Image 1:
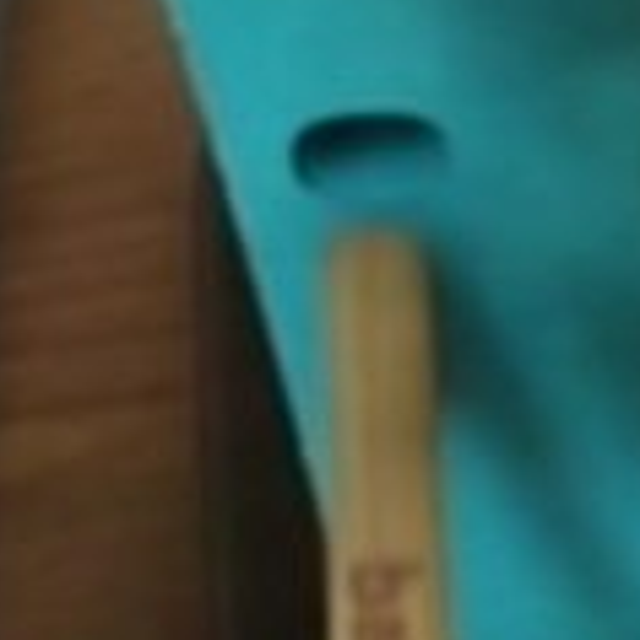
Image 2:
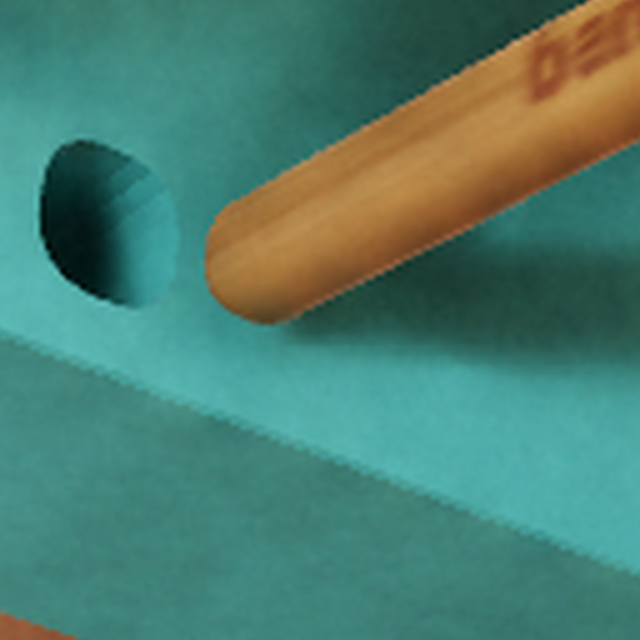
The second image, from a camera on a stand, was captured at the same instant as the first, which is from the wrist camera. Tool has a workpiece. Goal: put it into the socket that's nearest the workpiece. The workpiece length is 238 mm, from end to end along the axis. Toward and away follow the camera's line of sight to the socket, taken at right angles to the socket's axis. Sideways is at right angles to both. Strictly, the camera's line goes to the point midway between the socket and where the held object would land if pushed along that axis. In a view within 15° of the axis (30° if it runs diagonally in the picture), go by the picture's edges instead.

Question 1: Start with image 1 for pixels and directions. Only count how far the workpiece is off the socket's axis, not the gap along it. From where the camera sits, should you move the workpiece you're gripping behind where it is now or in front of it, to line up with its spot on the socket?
In front
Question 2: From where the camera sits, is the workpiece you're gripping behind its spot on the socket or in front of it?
Behind
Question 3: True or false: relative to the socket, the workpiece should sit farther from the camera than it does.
False
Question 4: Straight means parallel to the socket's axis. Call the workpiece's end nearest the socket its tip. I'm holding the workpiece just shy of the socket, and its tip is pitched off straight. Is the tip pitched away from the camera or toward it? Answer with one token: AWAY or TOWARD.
TOWARD
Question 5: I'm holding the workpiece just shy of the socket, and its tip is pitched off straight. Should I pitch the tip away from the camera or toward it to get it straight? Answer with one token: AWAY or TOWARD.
AWAY
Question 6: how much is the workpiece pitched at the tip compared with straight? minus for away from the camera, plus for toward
+4°
